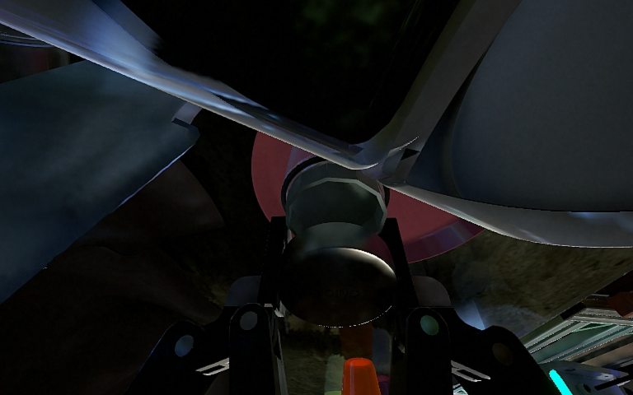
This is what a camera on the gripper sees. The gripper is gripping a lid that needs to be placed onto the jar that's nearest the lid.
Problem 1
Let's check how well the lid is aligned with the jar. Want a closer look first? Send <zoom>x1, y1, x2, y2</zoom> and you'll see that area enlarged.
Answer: <zoom>260, 120, 440, 300</zoom>
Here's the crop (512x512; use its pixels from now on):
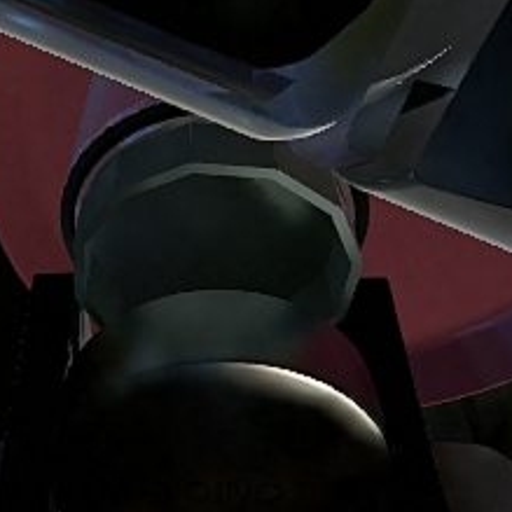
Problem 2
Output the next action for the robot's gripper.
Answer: Swing the lid's tail end 9 degrees further from the camera, pivoting on its leading end. Move the lid 19.4 mm nearer to the camera. Then slide it straight on.
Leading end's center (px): [216, 413]
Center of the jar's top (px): [214, 281]
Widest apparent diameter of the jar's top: 290 px
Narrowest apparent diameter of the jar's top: 208 px
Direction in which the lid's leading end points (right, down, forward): [0.03, -0.51, 0.86]
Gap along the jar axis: 6.6 mm
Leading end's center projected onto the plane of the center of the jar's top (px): [214, 375]
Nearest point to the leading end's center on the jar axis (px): [216, 319]
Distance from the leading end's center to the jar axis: 19.5 mm
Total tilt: 9 degrees
